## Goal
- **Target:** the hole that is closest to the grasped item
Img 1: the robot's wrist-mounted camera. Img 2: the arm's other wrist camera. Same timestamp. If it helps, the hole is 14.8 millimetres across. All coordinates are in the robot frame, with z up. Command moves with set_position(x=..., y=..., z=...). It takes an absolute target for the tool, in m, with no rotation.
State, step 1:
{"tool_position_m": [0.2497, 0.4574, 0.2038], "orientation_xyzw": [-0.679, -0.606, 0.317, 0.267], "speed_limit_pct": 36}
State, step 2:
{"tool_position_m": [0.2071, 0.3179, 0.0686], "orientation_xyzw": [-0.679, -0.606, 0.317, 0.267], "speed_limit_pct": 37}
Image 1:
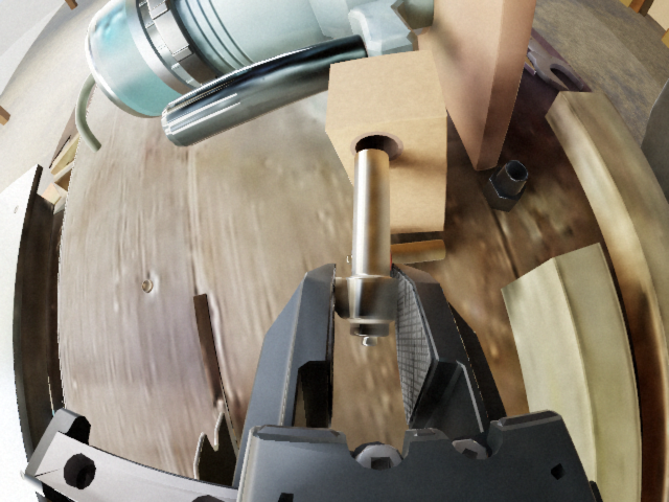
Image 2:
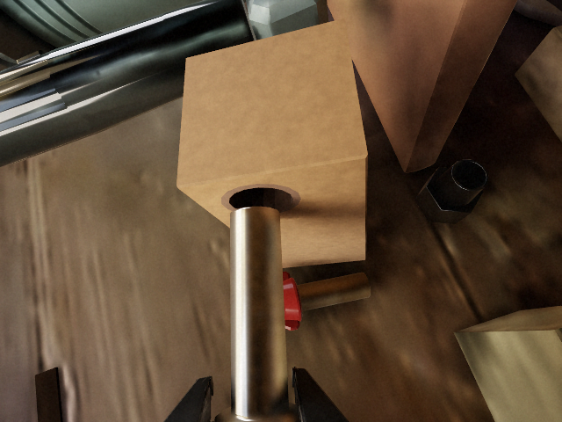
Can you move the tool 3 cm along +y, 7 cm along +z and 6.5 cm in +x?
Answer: set_position(x=0.2721, y=0.3479, z=0.1386)
